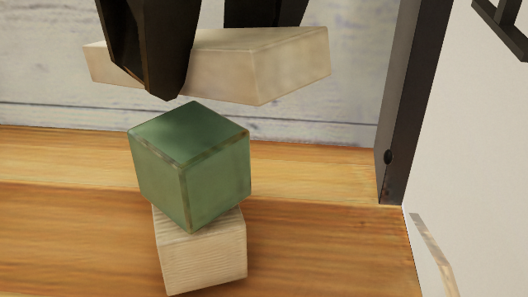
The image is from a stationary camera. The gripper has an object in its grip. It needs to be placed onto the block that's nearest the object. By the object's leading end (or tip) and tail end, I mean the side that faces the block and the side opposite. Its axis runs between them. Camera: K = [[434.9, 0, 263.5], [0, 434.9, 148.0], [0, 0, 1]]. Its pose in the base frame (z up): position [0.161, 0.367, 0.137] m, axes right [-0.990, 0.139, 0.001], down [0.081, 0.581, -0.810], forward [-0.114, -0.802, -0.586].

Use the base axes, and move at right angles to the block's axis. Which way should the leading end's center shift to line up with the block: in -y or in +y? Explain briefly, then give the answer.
Move right ≈ -3.9 mm, along [-1.00, -0.05, 0.00]
Move away from the camera ≈ -10.3 mm, along [0.05, -1.00, 0.00]
y: -3.9 × -0.05 + -10.3 × -1.0 = 10.5 mm
=> +y
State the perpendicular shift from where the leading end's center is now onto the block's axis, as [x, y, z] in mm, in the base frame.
[3.4, 10.5, 0.0]
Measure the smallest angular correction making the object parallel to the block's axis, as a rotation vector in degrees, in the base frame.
[-14, -6, 0]
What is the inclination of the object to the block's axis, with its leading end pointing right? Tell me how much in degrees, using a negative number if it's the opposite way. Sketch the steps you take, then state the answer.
Leading end at (194, 79)
10 mm back along its center line: (188, 49)
If it were straight, that would be at (191, 50)
The difference has a component of 3.0 px left
At about 3.17 px/mm, that's 3.0 / 3.17 = 0.9 mm
Its tail end leans asin(0.9 / 10) = 5° that way, so its leading end points right
=> 5
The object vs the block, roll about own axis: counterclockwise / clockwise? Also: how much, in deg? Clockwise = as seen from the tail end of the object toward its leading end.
1° counterclockwise
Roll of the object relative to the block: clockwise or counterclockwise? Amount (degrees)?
1° counterclockwise
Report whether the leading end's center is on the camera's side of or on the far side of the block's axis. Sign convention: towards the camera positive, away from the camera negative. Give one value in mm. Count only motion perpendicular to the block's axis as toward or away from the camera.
-10.3
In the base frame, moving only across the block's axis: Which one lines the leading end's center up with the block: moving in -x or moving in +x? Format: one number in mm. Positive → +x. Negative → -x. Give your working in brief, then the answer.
Move right ≈ -3.9 mm, along [-1.00, -0.05, 0.00]
Move away from the camera ≈ -10.3 mm, along [0.05, -1.00, 0.00]
x: -3.9 × -1.0 + -10.3 × 0.05 = 3.4 mm
=> 3.4
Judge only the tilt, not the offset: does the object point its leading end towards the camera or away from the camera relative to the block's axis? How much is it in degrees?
15° towards
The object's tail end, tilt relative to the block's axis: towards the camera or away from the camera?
away
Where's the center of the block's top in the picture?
(188, 129)
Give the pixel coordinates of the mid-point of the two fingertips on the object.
(205, 67)
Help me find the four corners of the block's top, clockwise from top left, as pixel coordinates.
(123, 129), (194, 97), (252, 129), (180, 169)
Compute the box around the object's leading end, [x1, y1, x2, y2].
[91, 63, 332, 107]
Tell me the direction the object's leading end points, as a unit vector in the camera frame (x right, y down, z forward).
[0.14, 0.92, 0.38]
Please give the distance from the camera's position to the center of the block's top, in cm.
14.4 cm
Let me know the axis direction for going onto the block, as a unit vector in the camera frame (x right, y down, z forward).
[0.00, 0.81, 0.59]
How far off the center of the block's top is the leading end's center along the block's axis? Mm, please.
12.6 mm
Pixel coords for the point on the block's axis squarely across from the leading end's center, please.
(183, 95)
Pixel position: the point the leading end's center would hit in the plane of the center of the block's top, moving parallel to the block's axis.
(197, 112)
